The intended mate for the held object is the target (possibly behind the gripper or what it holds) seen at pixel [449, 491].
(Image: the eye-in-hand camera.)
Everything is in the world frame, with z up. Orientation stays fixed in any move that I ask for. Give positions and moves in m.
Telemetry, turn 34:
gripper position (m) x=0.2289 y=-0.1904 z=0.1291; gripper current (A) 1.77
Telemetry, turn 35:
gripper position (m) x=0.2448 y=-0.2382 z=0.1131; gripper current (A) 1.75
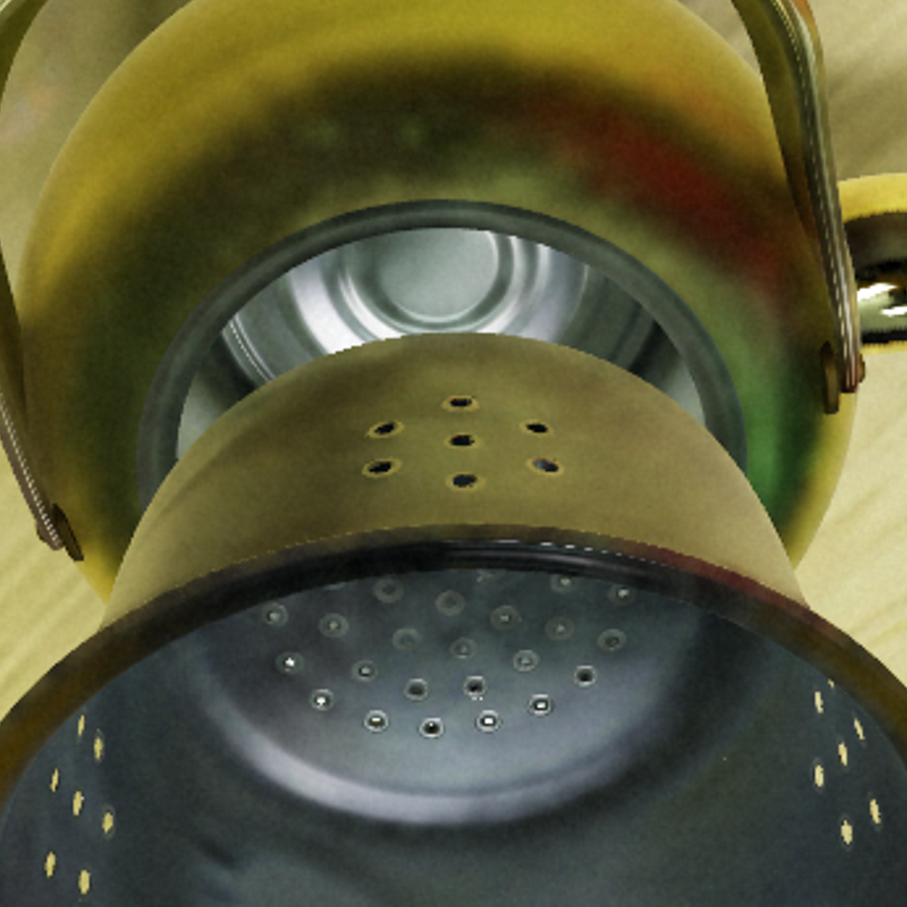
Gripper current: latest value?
1.75 A
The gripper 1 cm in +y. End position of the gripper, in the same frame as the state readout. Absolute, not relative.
x=0.2448 y=-0.2282 z=0.1131
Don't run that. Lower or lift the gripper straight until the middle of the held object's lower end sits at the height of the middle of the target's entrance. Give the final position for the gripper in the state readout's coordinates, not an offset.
x=0.2448 y=-0.2382 z=0.0820
